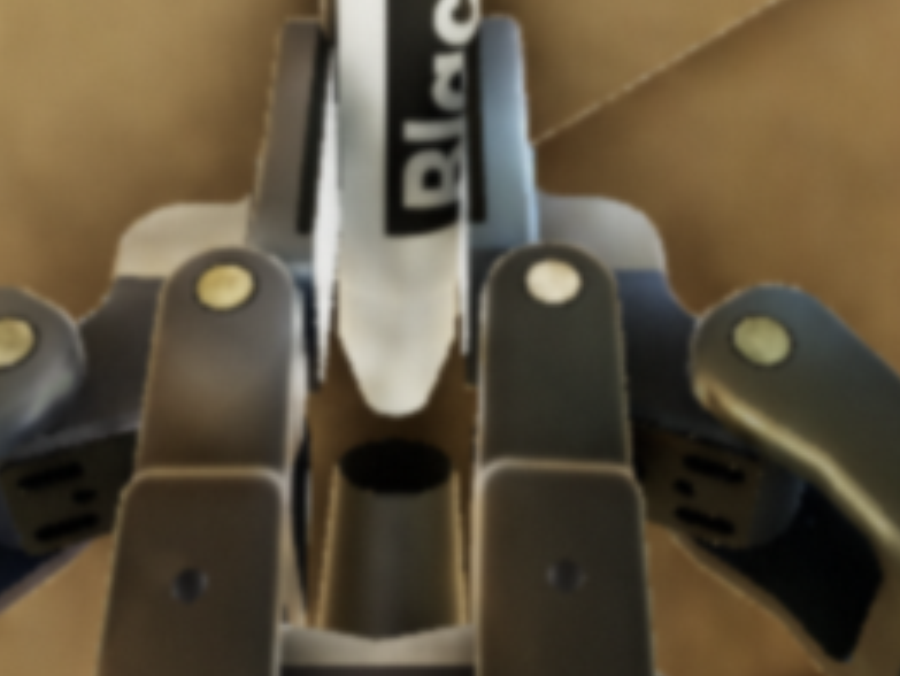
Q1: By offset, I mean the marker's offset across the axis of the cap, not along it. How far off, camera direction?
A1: 2 mm too far from the camera.
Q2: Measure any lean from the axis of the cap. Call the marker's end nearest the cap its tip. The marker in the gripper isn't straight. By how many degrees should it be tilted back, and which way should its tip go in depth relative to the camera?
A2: 14°, tip toward the camera
